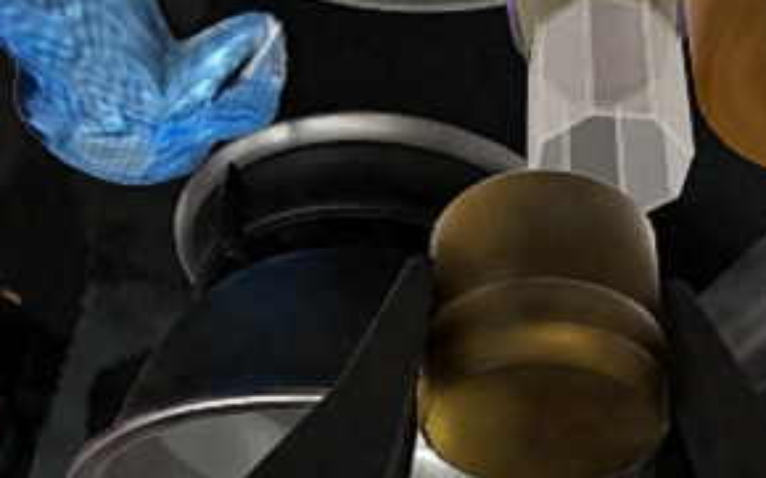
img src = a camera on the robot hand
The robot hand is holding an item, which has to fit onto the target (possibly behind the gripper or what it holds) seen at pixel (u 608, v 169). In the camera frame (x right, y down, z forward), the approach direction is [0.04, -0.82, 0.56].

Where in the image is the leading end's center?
x=542, y=248
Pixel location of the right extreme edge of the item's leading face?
x=654, y=243
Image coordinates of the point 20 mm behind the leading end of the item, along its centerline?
x=541, y=353
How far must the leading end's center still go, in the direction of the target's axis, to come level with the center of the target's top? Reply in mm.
22.2 mm
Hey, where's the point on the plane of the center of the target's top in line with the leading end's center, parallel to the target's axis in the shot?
x=541, y=143
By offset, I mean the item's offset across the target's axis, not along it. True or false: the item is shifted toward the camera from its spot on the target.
True
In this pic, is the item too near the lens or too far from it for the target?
Too near
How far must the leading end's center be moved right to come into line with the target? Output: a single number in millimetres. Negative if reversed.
11.1
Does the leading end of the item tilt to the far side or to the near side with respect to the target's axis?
Far side
